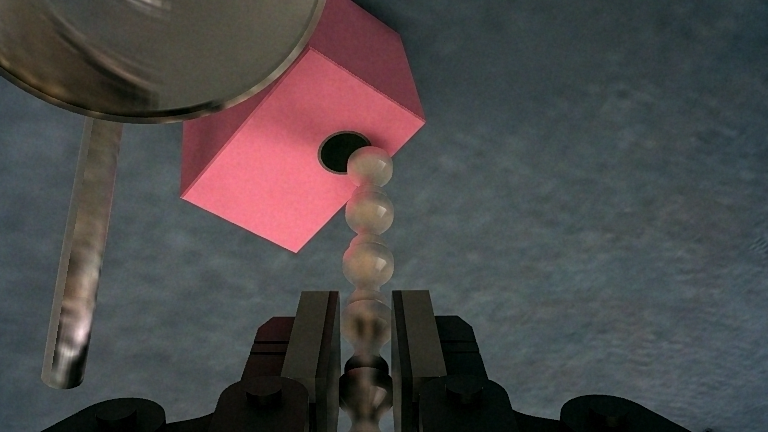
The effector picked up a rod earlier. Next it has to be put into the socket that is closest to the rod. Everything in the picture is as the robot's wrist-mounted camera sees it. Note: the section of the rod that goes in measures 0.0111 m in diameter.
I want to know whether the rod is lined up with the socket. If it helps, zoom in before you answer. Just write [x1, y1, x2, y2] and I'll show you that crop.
[250, 90, 440, 280]
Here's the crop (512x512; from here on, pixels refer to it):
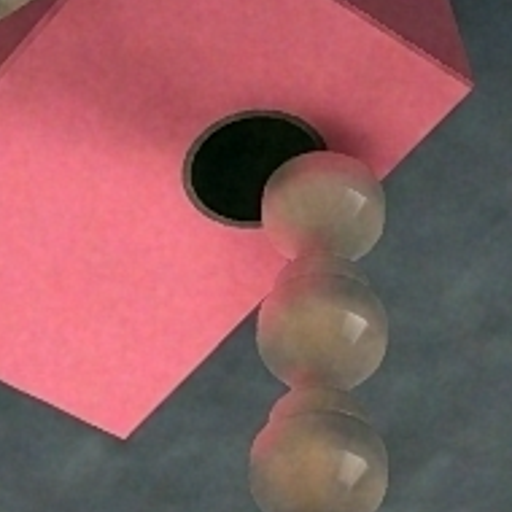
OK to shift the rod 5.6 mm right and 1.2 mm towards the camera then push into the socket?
Not yet. That move goes the wrong way. Swing the rod's back end 8° right, pivoting on its leading end. Shift the rod 5.6 mm left and 1.2 mm towards the camera. Then push it straight in.
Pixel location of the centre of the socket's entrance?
(256, 170)
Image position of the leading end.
(323, 193)
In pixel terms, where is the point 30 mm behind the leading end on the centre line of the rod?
(318, 434)
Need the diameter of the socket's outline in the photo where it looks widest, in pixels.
132 px
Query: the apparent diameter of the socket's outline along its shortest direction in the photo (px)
103 px
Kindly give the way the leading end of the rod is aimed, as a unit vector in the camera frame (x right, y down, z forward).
[0.00, -0.69, 0.72]
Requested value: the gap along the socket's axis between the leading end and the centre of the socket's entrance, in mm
3.6 mm
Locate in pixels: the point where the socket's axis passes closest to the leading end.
(260, 194)
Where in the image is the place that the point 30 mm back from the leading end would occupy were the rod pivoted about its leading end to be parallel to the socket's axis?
(373, 426)
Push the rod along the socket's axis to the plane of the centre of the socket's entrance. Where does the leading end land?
(318, 169)
